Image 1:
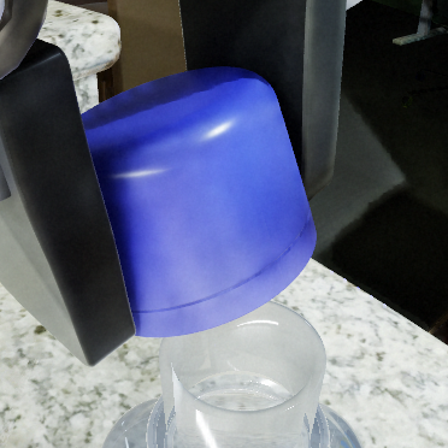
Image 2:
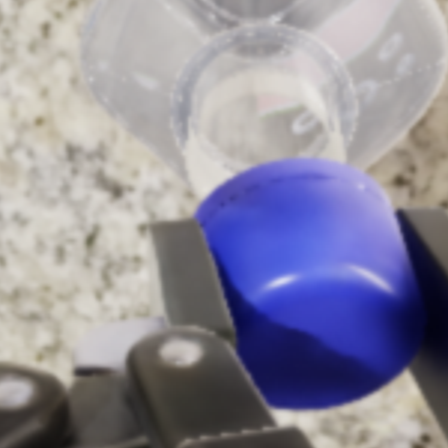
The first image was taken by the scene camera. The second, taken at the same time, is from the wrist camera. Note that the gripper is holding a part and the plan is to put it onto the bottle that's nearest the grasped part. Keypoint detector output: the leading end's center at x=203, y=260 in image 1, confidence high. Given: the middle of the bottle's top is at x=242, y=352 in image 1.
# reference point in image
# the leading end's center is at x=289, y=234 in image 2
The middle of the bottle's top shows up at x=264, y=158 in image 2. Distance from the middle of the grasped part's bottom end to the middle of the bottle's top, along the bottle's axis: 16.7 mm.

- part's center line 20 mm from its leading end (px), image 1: x=149, y=123
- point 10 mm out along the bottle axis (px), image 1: x=245, y=304
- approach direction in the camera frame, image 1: [-0.05, 0.68, 0.73]
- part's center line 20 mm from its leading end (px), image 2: x=315, y=339
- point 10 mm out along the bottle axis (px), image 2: x=265, y=184
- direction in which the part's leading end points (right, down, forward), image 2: [-0.03, -0.64, 0.77]
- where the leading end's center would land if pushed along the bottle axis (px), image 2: x=285, y=187
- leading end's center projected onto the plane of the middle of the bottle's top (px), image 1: x=204, y=346

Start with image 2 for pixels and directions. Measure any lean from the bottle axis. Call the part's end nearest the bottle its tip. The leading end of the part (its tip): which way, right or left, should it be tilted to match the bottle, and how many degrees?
Right, 7°

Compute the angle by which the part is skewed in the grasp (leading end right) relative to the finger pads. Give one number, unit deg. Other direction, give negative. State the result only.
0

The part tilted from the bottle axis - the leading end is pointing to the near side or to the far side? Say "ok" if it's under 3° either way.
near side

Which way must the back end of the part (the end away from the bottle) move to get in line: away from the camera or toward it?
Toward it

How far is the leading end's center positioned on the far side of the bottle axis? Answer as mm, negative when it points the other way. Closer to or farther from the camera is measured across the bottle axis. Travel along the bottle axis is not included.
+5

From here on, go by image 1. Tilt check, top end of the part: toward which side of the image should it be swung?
Right
